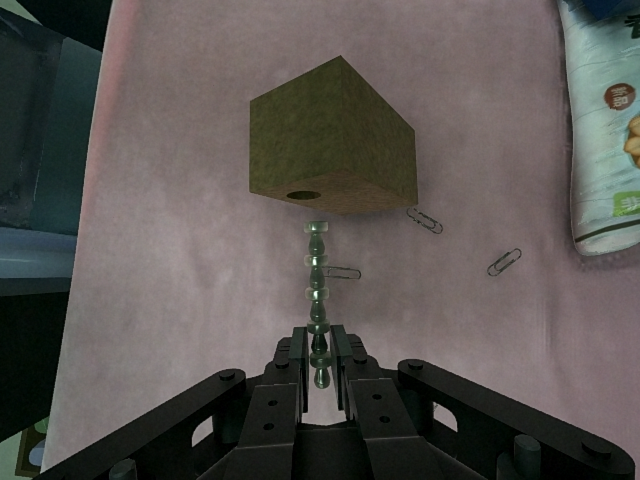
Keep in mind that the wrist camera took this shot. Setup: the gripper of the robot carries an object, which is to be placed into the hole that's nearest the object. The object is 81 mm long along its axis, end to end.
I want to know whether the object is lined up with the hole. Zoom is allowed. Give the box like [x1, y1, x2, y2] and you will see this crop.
[270, 160, 420, 310]
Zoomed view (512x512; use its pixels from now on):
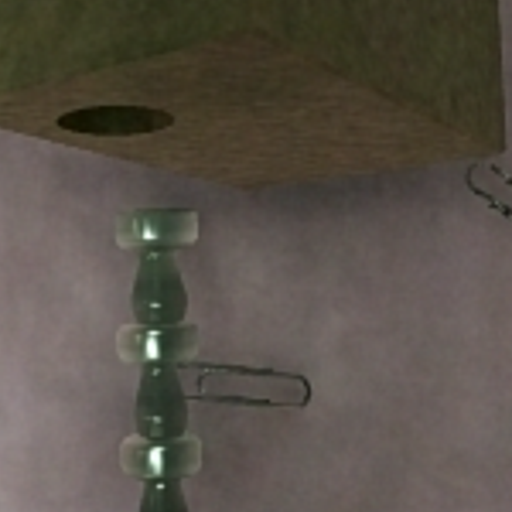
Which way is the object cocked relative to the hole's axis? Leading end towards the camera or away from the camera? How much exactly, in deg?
8 deg towards
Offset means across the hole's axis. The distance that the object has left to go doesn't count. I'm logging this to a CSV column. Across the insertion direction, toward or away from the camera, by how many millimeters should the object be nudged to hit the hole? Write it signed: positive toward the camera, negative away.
-3.8
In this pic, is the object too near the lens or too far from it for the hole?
Too near
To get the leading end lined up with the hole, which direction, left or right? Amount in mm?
5.5 mm left
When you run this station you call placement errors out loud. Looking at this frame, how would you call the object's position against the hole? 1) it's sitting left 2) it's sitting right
2
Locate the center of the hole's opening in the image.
(115, 121)
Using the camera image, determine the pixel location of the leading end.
(155, 209)
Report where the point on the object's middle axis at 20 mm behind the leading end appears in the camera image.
(161, 350)
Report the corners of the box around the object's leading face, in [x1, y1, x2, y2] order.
[114, 207, 196, 211]
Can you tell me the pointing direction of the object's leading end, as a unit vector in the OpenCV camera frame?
[-0.04, -1.00, -0.04]
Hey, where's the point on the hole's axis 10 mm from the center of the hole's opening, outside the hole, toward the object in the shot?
(116, 189)
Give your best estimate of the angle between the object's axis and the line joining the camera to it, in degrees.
89
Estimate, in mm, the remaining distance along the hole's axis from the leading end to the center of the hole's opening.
13.7 mm
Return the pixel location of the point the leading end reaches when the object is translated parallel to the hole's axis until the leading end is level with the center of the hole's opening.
(153, 114)
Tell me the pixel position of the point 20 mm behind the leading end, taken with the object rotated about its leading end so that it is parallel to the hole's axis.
(157, 351)
